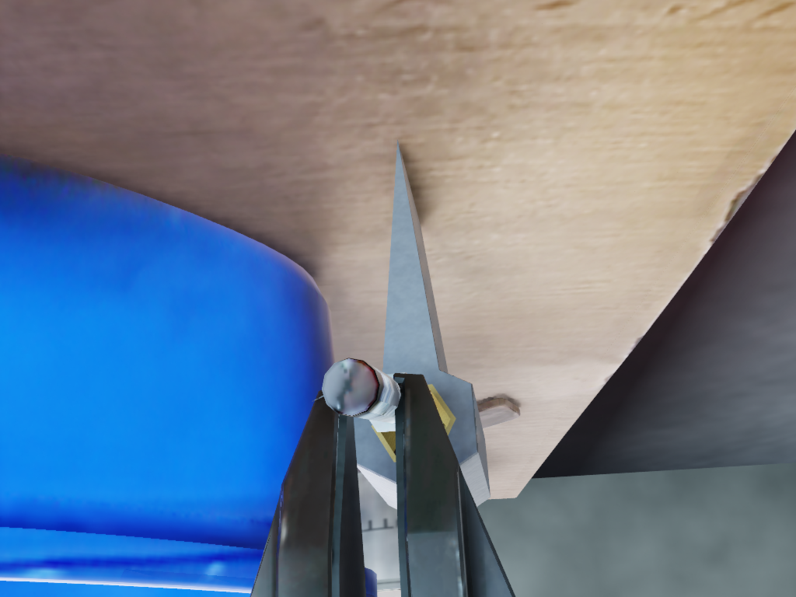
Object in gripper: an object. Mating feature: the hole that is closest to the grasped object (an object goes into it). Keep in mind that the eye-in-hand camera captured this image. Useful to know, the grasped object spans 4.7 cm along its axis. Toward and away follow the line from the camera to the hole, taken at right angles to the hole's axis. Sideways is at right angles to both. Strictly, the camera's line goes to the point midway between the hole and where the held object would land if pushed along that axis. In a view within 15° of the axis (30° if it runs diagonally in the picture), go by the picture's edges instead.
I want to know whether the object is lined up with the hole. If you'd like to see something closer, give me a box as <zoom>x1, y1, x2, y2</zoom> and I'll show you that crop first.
<zoom>280, 260, 590, 570</zoom>
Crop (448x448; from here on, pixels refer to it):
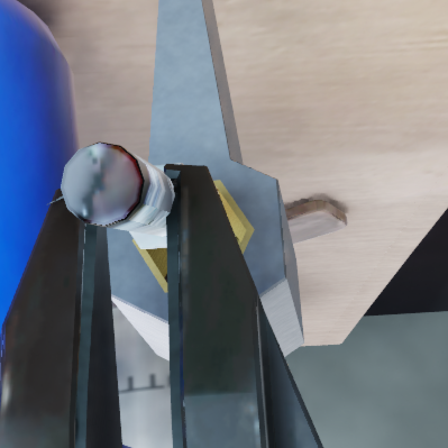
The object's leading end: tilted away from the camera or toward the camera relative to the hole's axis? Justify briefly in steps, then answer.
If it were straight, the object would be seen about 21° from end-on
It's seen about 7° from end-on
Its tail end leans 21 - 7 = 14° toward the camera, so its leading end points away from the camera
=> away
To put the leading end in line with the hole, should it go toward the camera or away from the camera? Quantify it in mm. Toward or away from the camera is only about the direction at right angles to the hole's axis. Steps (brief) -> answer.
Leading end at [164, 207], hole at [192, 235]
Gap along the axis ≈ 21.6 mm
Pushed straight in, it lands at [188, 254]
Its miss has a component of 15.2 px toward the camera
Scale that way ≈ 6.68 px/mm
Offset = 15.2 / 6.68 = 2.3 mm
=> away, 2.3 mm
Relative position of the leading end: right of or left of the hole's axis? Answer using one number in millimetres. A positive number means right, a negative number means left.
-1.7
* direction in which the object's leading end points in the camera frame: [0.11, 0.17, 0.98]
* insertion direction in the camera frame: [0.16, 0.43, 0.89]
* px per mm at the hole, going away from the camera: 6.6
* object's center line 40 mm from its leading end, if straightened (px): [97, 77]
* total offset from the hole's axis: 2.9 mm
